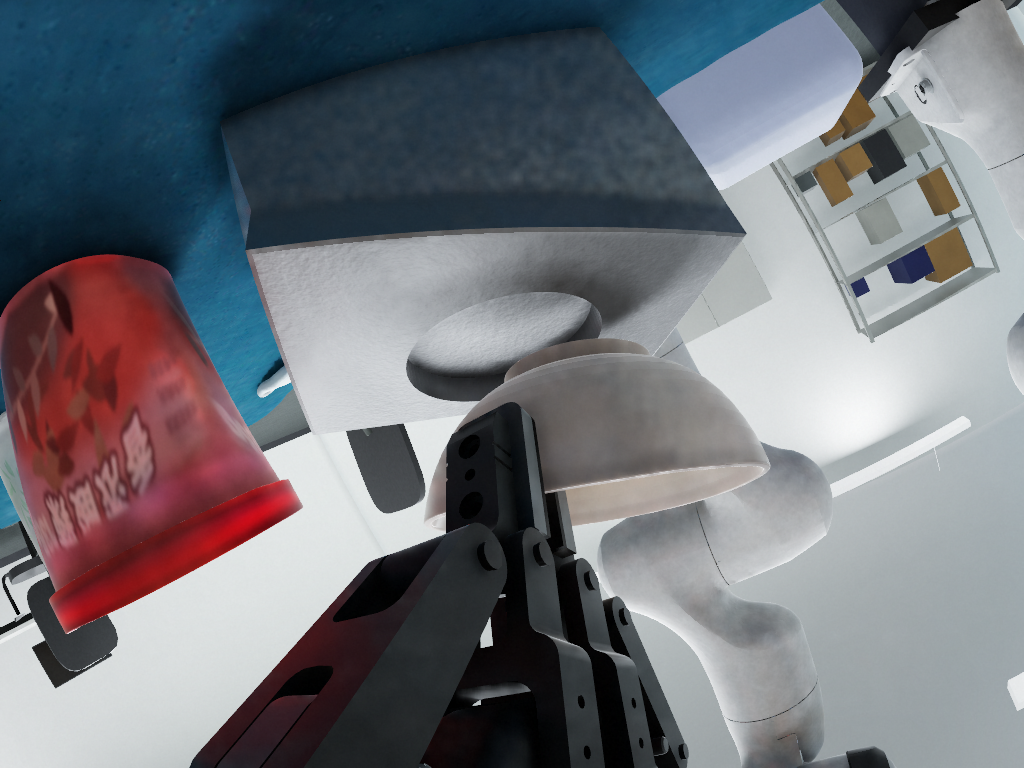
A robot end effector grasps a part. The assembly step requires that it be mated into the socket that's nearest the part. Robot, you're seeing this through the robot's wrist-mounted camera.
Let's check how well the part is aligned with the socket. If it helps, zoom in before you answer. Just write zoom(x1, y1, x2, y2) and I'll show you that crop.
zoom(360, 50, 930, 620)
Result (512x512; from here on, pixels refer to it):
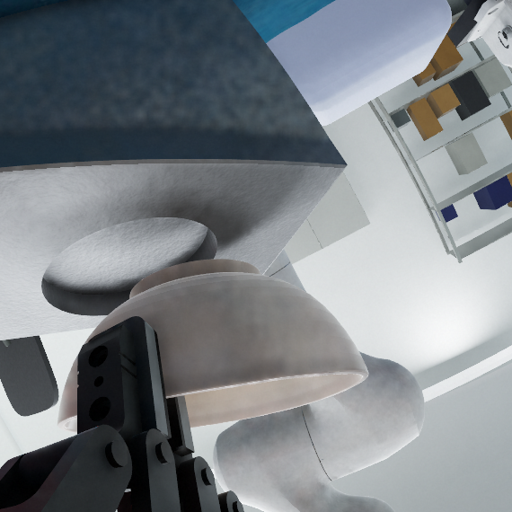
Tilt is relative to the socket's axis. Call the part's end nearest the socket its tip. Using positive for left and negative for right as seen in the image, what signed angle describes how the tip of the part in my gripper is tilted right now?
-9°
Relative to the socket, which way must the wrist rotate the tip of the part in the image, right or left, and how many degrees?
Left, 9 degrees
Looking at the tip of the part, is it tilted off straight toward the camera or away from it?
Toward
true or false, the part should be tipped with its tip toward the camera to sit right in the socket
false
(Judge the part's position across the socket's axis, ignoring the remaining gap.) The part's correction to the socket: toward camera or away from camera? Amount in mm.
Away from camera, 1.5 mm.
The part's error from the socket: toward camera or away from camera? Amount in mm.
Toward camera, 1.5 mm.
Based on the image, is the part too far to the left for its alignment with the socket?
No
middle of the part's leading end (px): (195, 288)
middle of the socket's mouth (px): (131, 273)
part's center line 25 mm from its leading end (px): (205, 345)
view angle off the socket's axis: 61°
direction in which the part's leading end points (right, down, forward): [-0.11, -0.92, 0.37]
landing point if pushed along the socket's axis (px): (183, 255)
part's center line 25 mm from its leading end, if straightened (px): (213, 342)
